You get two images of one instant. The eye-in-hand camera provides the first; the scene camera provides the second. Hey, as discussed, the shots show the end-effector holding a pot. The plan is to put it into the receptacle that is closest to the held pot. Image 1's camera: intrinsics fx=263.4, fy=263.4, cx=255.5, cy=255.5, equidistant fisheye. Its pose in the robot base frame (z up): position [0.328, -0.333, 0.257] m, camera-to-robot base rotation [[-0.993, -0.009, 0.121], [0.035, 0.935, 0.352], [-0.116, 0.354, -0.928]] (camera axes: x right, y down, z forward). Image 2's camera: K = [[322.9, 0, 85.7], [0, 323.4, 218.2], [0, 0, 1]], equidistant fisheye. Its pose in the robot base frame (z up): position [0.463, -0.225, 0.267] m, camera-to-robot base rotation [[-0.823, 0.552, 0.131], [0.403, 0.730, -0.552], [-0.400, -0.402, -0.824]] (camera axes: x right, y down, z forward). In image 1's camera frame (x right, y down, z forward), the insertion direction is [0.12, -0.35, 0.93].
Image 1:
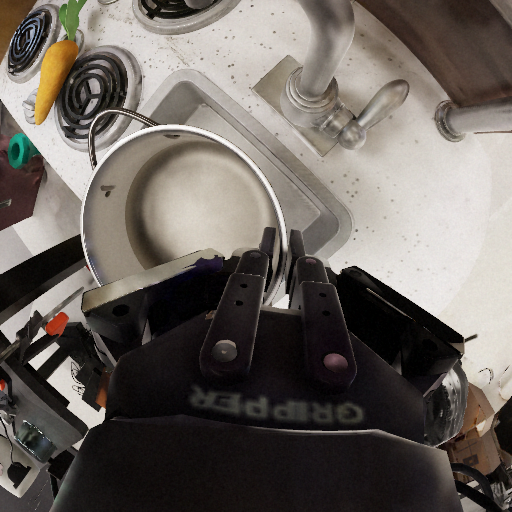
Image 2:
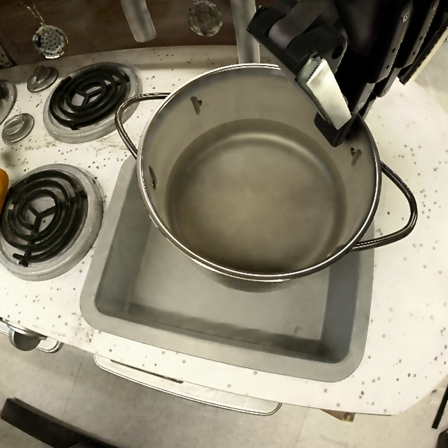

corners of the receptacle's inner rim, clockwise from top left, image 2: (136, 158), (359, 183), (347, 366), (90, 310)
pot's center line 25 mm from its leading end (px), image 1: (189, 228)
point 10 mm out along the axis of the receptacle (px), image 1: (207, 204)
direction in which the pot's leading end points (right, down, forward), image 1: [0.12, -0.34, 0.93]
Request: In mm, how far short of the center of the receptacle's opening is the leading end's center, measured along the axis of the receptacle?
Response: Can't tell exactly at this size: roughly 59 to 87 mm. A closer look would settle it.
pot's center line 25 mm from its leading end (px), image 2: (257, 185)
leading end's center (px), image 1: (201, 220)
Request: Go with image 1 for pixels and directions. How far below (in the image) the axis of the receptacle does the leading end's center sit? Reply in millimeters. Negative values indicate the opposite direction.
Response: +1
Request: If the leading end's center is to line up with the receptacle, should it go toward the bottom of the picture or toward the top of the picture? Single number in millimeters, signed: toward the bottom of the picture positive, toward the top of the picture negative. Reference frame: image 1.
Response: -1
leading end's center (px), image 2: (255, 204)
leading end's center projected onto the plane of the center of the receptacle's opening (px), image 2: (250, 241)
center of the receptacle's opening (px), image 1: (210, 203)
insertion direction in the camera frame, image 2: [0.40, 0.40, 0.82]
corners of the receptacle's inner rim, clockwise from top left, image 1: (183, 75), (345, 227), (239, 318), (101, 189)
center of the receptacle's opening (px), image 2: (236, 248)
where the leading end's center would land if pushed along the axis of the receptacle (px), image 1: (223, 204)
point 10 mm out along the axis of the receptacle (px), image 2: (236, 244)
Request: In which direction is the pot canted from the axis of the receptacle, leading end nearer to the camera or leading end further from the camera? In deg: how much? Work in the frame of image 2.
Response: 0.2° nearer
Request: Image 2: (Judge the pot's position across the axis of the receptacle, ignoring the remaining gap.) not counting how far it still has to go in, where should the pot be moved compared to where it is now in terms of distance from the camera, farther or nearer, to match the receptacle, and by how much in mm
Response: nearer, 8 mm
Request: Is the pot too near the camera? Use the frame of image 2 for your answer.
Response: No
